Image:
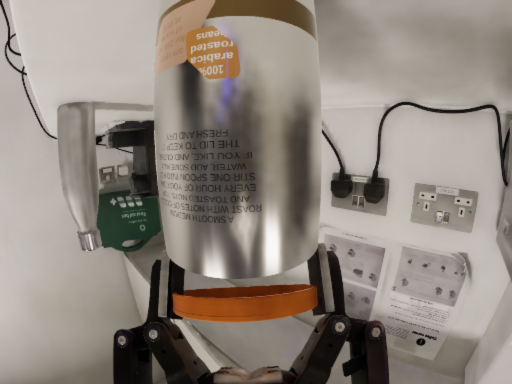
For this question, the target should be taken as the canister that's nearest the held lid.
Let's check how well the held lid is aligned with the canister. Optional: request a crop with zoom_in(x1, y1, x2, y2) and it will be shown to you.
zoom_in(120, 114, 390, 384)
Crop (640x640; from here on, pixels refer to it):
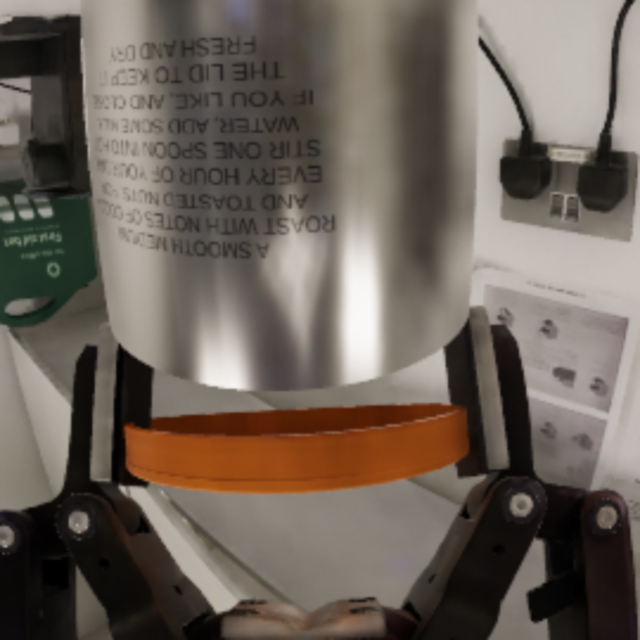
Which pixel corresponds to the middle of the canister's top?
x=288, y=295
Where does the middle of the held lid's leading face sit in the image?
x=295, y=418
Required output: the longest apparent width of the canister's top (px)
361 px
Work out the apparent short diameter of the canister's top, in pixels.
149 px
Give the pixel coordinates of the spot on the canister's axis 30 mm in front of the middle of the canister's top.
x=294, y=416
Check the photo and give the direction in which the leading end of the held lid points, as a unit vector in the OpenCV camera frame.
[-0.06, -0.94, 0.32]
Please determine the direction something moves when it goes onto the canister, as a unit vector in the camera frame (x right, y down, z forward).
[-0.02, -0.98, -0.21]
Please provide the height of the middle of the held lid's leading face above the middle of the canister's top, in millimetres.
31.1 mm
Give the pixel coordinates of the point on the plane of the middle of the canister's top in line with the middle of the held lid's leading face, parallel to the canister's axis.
x=289, y=293
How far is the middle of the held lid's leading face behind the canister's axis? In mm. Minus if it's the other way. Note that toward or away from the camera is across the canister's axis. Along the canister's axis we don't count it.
+0.7
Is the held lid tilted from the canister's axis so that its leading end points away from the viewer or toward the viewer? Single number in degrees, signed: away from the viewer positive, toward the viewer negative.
+31
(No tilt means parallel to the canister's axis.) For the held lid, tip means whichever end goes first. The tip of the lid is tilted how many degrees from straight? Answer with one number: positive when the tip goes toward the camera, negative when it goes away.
-31°
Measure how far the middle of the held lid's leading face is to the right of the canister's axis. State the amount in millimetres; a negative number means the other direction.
+0.2
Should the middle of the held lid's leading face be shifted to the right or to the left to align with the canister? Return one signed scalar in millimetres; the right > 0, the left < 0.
-0.2
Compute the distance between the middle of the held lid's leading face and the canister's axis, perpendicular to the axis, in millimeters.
0.7 mm
